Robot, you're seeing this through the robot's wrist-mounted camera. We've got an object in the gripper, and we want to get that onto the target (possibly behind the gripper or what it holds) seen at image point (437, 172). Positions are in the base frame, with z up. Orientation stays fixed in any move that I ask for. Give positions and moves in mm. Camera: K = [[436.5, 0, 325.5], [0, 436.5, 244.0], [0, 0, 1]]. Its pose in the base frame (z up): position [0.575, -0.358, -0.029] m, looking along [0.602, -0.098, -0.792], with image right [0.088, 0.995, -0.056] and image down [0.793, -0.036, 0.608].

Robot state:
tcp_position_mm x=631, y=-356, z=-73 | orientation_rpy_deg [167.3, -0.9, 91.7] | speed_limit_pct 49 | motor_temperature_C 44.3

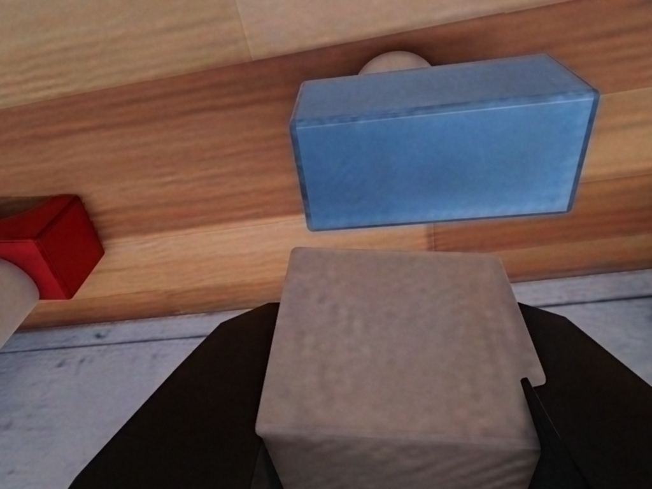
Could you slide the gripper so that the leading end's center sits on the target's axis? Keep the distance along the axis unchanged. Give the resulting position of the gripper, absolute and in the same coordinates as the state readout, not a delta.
x=623, y=-343, z=-73
